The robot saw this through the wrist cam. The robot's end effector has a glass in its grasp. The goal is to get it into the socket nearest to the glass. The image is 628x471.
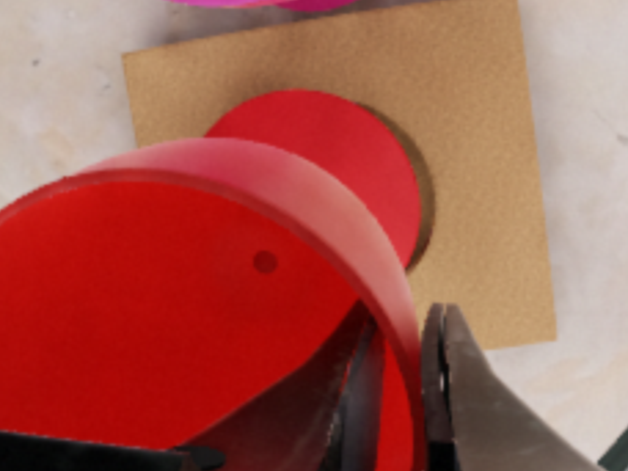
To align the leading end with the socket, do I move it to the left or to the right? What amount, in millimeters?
4.8 mm right

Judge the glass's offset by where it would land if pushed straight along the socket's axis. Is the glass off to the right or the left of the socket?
It's off to the left.

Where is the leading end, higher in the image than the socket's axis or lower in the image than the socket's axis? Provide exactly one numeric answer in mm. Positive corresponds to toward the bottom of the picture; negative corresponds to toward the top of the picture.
-7.3

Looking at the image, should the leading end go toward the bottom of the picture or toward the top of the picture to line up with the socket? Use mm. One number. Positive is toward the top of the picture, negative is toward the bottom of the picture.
-7.3

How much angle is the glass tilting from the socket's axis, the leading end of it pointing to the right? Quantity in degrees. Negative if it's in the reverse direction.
1
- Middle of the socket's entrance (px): [326, 206]
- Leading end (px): [299, 210]
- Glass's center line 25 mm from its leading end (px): [287, 227]
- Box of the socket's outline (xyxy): [220, 97, 435, 309]
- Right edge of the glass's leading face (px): [420, 210]
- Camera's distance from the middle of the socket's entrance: 33.2 cm
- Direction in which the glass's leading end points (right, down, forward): [0.01, -0.22, 0.98]
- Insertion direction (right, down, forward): [0.00, -0.22, 0.98]

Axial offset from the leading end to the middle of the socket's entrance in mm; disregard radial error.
Unclear from nearly end-on: roughly 32 to 66 mm. A look from the side would help.
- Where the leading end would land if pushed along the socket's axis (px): [313, 187]
